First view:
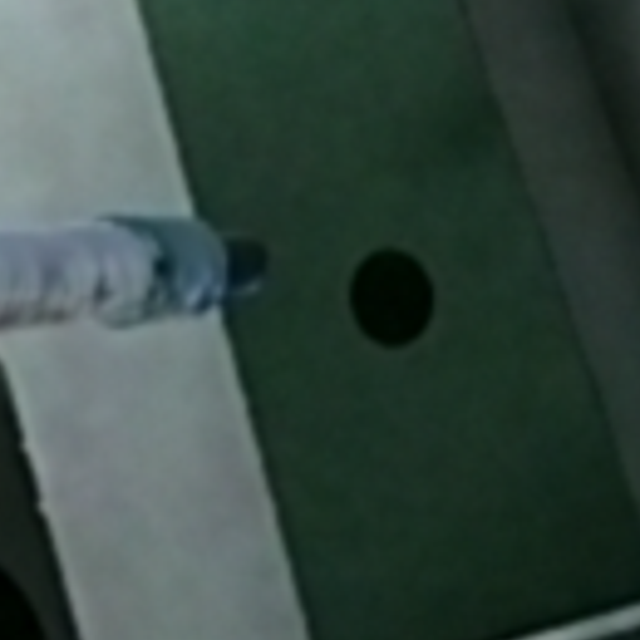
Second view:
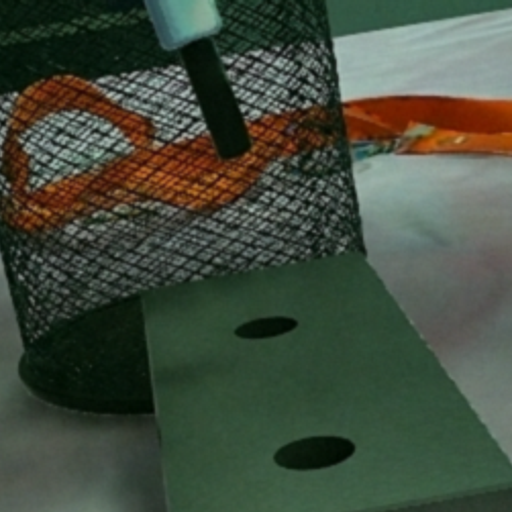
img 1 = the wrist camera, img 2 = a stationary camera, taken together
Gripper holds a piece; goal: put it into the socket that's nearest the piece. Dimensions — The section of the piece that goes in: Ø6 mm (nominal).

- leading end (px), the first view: (245, 261)
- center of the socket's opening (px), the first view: (391, 297)
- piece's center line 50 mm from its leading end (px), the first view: (57, 275)
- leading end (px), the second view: (238, 156)
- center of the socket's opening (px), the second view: (265, 327)
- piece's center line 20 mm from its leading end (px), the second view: (192, 35)
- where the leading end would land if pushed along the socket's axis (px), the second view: (265, 332)
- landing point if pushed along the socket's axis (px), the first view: (387, 275)
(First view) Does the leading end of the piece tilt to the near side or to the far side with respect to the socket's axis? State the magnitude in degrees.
far side, 14°
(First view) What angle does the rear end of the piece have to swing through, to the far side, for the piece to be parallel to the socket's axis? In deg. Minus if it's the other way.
+14
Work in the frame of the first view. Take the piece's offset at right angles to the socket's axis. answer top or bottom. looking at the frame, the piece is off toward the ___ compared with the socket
top
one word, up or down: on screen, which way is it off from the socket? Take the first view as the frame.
up
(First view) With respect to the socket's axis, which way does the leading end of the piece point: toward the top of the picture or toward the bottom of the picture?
up
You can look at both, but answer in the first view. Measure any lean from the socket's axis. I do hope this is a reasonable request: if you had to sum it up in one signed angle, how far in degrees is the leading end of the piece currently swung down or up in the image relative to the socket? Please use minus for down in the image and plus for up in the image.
+3°
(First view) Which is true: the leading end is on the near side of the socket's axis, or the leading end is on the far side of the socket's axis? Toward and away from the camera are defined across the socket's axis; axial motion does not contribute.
far side
